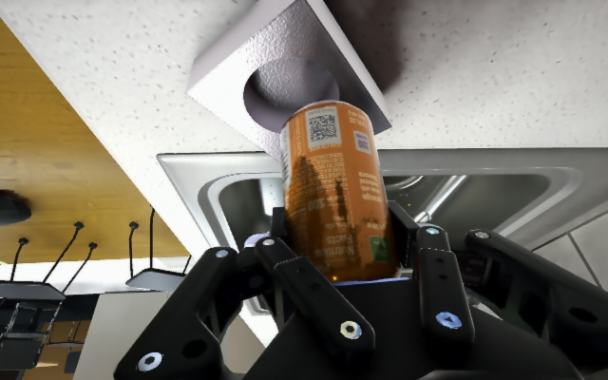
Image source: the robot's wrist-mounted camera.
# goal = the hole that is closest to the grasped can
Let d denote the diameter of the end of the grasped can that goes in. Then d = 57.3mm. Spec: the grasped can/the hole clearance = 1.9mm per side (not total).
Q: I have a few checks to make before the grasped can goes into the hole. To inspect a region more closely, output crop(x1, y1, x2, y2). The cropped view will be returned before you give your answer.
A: crop(100, 30, 430, 360)
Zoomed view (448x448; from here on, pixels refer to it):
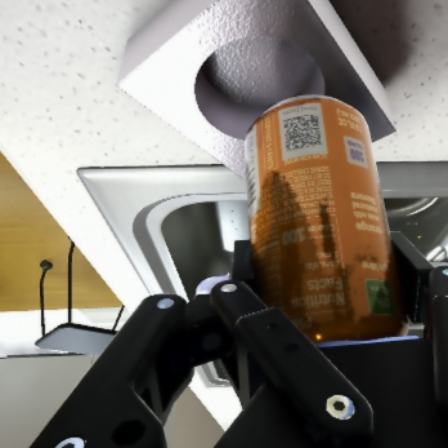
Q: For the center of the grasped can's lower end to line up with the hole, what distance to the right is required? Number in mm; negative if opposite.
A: -19.7
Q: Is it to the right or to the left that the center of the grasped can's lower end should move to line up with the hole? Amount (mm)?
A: Left, 19.7 mm
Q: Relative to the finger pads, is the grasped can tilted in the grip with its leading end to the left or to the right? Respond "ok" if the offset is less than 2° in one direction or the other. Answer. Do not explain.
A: ok
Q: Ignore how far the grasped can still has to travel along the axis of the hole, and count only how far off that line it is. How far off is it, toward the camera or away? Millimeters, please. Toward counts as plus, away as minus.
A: -9.4 mm
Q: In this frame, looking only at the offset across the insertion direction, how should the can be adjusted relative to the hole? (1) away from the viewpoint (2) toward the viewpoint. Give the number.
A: 2
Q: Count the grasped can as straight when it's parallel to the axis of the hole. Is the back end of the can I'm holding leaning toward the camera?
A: No.
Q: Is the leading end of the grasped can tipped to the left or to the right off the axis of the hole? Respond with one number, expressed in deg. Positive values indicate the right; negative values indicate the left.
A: -1
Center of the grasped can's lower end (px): (304, 127)
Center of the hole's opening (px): (260, 96)
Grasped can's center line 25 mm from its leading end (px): (310, 173)
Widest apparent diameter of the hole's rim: 131 px
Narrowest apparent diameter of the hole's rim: 105 px
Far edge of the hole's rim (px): (266, 141)
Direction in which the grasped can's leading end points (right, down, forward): [-0.07, -0.91, 0.40]
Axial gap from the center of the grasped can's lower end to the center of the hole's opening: 13.2 mm
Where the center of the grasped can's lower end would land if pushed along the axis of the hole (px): (302, 107)
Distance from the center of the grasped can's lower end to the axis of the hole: 21.8 mm
